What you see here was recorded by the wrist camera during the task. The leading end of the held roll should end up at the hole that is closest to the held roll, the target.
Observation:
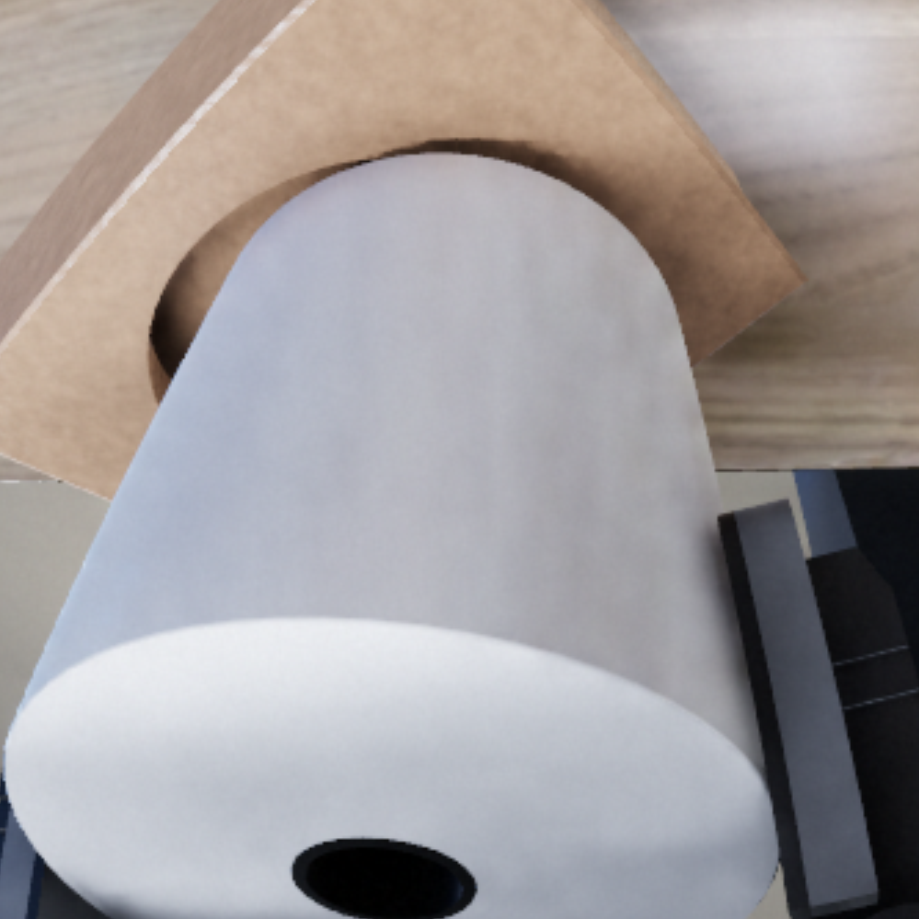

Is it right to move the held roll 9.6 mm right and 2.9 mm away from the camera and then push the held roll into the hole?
Not yet. That move goes the wrong way. Swing the held roll's rear end 15° right and 15° away from the camera, pivoting on its leading end. Shift the held roll 9.6 mm left and 2.9 mm away from the camera. Then guide it straight in.
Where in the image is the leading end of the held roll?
x=446, y=375
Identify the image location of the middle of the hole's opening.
x=371, y=349
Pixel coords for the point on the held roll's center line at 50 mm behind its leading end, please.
x=414, y=630
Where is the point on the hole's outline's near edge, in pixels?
x=307, y=172
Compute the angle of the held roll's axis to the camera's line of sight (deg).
34°
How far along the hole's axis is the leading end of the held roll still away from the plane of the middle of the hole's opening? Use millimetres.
13.5 mm
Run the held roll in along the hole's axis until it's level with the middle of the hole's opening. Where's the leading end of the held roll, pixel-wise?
x=424, y=317
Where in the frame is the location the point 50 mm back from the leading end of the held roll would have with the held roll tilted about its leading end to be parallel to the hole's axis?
x=550, y=668
